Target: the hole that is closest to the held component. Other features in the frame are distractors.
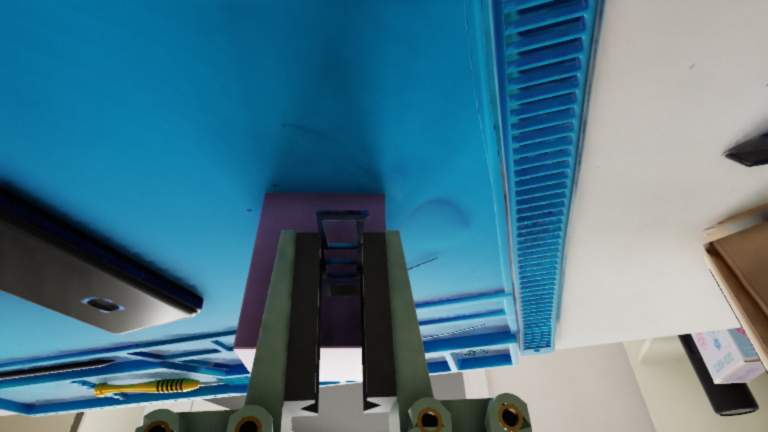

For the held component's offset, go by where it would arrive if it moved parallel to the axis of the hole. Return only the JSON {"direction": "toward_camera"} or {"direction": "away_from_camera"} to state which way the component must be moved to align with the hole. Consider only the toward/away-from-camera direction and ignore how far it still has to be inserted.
{"direction": "toward_camera"}
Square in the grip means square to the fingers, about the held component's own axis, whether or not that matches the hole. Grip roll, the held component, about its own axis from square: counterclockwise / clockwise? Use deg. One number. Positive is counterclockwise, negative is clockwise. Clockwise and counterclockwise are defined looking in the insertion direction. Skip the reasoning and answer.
-1.2
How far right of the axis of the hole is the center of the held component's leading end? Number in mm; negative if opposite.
-3.5
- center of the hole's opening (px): (352,290)
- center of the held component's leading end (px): (341,276)
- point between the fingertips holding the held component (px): (341,254)
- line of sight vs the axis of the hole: 27.3 deg
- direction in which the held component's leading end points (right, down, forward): [-0.05, 0.62, 0.78]
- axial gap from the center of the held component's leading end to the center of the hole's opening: 2.1 mm
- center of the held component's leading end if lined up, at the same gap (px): (352,287)
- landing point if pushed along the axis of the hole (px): (342,278)
